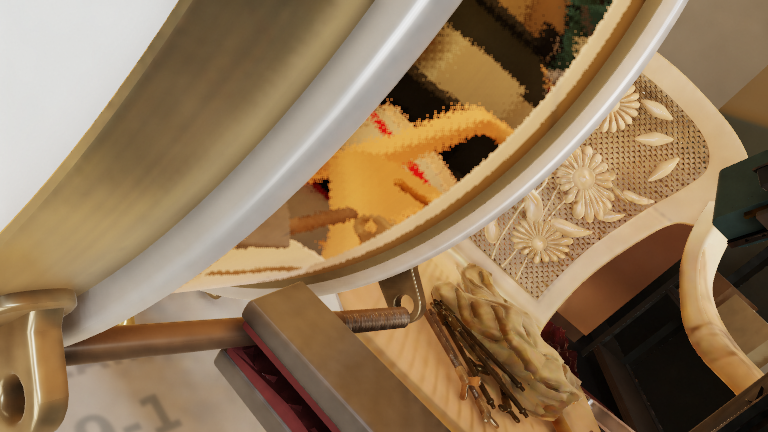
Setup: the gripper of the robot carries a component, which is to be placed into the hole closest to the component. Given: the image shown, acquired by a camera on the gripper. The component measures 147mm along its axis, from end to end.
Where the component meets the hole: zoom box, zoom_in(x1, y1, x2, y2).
zoom_in(330, 240, 480, 390)
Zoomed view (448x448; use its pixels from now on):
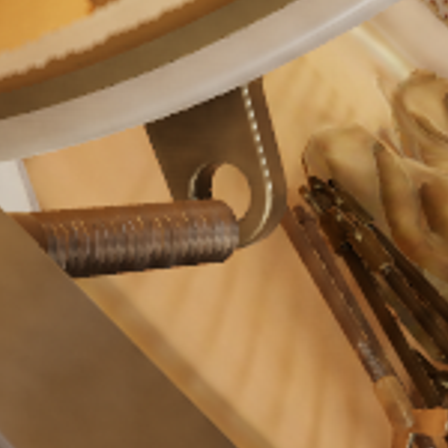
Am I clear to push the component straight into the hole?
No. Swing the component's tail end 6° toward the bottom of the picture and 13° nearer to the camera, pivoting on its leading end. Move the component 0.35 cm toward the top of the picture and 0.54 cm further from the camera. Then push it straight in.
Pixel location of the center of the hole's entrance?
[221, 194]
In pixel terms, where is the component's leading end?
[220, 230]
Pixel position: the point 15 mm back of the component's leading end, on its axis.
[112, 239]
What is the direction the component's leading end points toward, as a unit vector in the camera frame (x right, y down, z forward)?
[0.70, 0.08, 0.71]
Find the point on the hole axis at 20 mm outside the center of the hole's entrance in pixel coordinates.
[126, 216]
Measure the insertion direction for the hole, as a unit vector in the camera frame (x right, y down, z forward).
[0.50, 0.04, 0.87]
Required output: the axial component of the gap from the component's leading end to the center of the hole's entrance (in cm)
1.20 cm
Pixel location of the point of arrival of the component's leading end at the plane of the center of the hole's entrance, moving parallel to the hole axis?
[272, 216]
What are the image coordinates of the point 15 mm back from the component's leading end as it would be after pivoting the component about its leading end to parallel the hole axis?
[144, 250]
